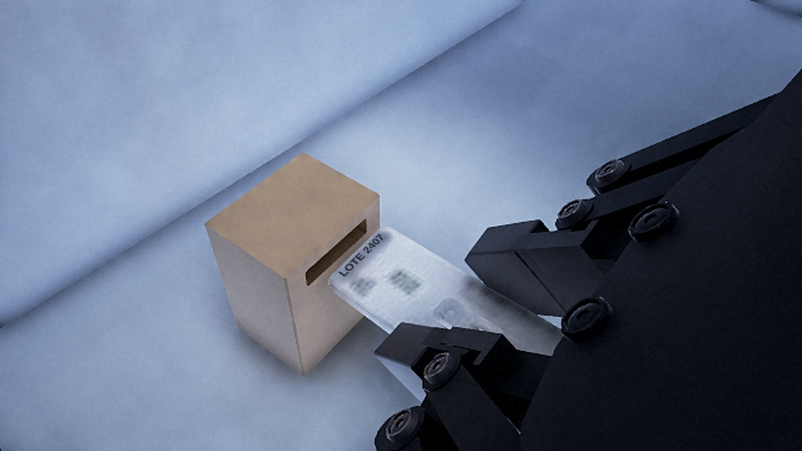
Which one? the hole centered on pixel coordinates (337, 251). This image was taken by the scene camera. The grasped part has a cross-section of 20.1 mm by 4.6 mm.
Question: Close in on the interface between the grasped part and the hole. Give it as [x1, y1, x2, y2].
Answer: [310, 140, 550, 380]
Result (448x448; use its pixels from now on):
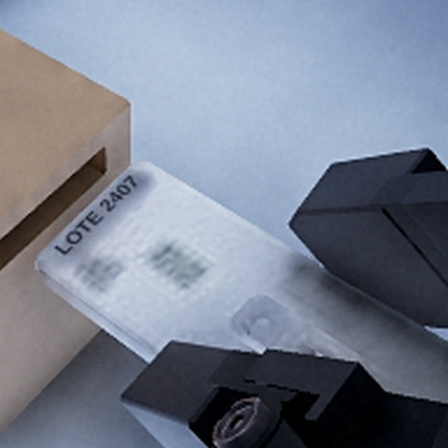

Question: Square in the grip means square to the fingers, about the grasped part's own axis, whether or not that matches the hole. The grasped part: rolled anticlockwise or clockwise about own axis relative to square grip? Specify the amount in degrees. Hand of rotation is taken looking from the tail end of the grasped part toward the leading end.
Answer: Clockwise, 1.0 deg

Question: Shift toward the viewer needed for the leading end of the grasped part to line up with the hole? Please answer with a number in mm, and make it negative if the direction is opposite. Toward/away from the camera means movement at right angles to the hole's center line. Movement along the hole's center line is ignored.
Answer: 6.6

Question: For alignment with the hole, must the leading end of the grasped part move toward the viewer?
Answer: Yes

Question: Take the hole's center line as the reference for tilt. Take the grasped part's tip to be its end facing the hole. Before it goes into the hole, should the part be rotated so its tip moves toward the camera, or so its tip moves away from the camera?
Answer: It should be rotated so its tip moves toward the camera.

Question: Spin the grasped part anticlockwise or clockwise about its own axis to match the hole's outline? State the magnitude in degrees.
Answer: Clockwise, 10.5 deg

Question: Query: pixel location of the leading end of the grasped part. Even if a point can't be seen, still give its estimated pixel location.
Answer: [89, 217]

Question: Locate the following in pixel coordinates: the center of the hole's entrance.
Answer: [52, 208]

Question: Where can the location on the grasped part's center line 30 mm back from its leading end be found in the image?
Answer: [271, 338]

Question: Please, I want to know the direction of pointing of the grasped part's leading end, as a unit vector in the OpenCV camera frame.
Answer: [-0.71, -0.42, 0.56]

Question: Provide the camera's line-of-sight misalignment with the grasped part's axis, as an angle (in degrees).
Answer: 54.0 deg

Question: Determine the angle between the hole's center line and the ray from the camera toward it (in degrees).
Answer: 62.8 deg

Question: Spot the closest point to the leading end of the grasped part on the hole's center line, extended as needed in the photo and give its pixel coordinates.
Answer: [63, 215]

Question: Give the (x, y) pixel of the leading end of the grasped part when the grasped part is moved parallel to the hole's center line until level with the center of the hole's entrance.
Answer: [78, 210]

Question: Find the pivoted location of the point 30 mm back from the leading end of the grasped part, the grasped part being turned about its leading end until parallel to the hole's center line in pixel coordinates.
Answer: [288, 341]
